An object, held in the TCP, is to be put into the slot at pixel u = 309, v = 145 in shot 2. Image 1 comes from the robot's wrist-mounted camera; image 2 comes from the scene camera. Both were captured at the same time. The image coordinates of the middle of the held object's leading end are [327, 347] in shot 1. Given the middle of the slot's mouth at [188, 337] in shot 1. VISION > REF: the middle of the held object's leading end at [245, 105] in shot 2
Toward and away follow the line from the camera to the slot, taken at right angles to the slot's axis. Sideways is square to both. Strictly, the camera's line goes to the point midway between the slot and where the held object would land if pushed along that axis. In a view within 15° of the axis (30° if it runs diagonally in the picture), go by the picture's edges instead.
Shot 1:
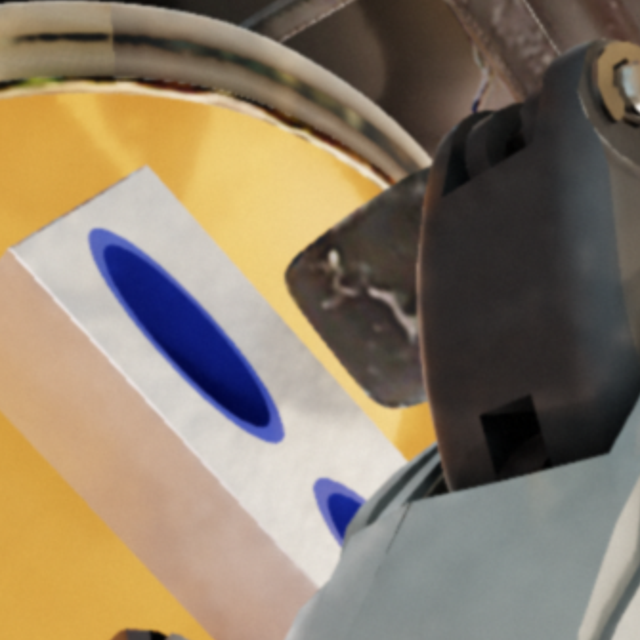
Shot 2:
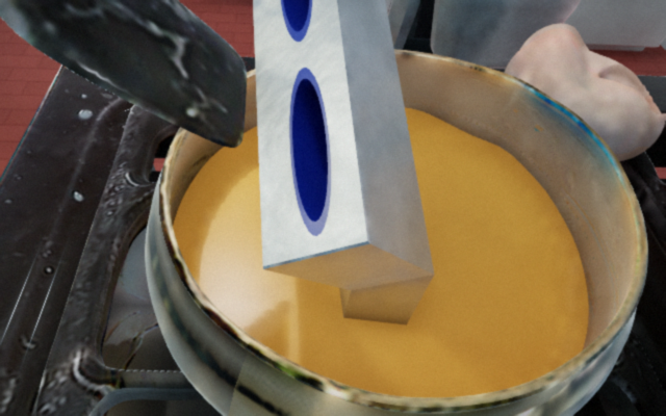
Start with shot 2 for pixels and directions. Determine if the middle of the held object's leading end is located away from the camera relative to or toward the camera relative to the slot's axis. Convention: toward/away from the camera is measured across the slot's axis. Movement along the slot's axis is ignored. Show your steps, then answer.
Shot 2: leading end at [245, 105], slot at [309, 145]
Shot 1: leading end at [327, 347], slot at [188, 337]
Let g be the gap along the axis, d the offset away from shot 2's camera, and s the offset downward in shot 2
s ≈ 1.2 mm
In shot 2 it looks 22.4 mm out along the axis: 0.65 g + 0.76 d - 0.01 s = 22.4
In shot 1 it looks 19.4 mm across the axis (down is positive): 0.79 d - 0.62 s = 19.4
Solving: g = 4.7 mm, d = 25.5 mm
=> away
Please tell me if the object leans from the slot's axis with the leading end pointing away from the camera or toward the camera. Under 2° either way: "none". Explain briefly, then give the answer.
Leading end at [245, 105]
30 mm back along its center line: [155, 45]
If it were straight, that would be at [164, 47]
The difference has a component of 10.0 px away from the camera
At about 2.19 px/mm, that's 10.0 / 2.19 = 4.6 mm
Its tail end leans asin(4.6 / 30) = 9° that way, so its leading end points toward the camera
=> toward
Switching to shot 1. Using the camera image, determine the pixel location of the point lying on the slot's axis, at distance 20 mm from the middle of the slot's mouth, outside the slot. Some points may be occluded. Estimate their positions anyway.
[229, 299]
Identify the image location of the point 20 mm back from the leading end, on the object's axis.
[389, 313]
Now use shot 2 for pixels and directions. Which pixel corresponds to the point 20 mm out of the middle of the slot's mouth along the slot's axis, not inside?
[264, 112]
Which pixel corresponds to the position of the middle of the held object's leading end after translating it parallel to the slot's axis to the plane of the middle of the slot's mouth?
[255, 112]
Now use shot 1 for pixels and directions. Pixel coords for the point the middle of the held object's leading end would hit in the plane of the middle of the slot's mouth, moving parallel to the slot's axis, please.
[317, 354]
